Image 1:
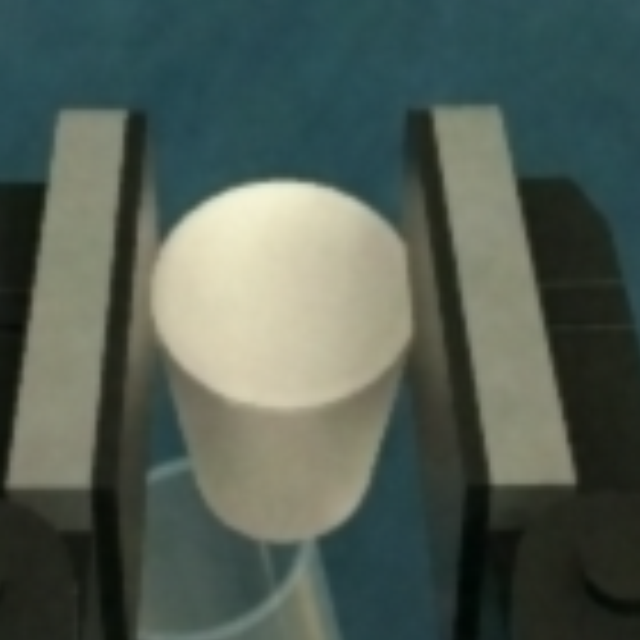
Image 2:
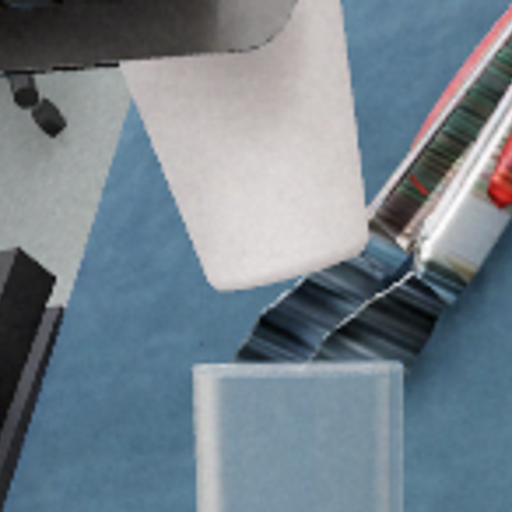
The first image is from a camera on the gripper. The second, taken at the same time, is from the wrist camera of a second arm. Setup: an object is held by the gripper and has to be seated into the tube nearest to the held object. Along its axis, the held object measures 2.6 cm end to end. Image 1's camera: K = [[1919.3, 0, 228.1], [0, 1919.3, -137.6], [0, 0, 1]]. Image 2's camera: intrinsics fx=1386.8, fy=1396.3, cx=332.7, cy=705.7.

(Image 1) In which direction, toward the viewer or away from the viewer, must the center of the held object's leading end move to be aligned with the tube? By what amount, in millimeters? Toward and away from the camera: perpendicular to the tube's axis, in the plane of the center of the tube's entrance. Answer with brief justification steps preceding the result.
Image 1: leading end at [282, 463], tube at [194, 540]
Image 2: leading end at [290, 267], tube at [298, 363]
Let g be the gap along the axis, d the offset away from image 1's camera, and s the offset to the right in image 1
s ≈ 9.1 mm
In image 1 it looks 3.8 mm out along the axis: 0.69 g + 0.73 d - 0.03 s = 3.8
In image 2 it looks 8.4 mm out along the axis: 1.0 g = 8.4
Solving: g = 8.4 mm, d = -2.4 mm
=> 2.4 mm away
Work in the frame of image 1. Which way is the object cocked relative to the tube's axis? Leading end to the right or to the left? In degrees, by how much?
7° left
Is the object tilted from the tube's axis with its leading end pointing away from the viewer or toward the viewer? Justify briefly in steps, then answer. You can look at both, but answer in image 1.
Leading end at [282, 463]
20 mm back along its center line: [283, 332]
If it were straight, that would be at [236, 287]
The difference has a component of 47.0 px toward the viewer
At about 8.46 px/mm, that's 47.0 / 8.46 = 5.6 mm
Its tail end leans asin(5.6 / 20) = 16° that way, so its leading end points away from the viewer
=> away
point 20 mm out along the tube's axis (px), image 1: [146, 375]
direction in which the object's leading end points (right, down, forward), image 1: [0.01, 0.73, 0.68]
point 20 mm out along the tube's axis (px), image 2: [295, 148]
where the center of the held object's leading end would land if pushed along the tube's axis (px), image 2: [292, 363]
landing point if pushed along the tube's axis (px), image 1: [299, 531]
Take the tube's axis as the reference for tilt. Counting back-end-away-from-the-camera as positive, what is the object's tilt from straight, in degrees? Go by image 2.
-11 degrees
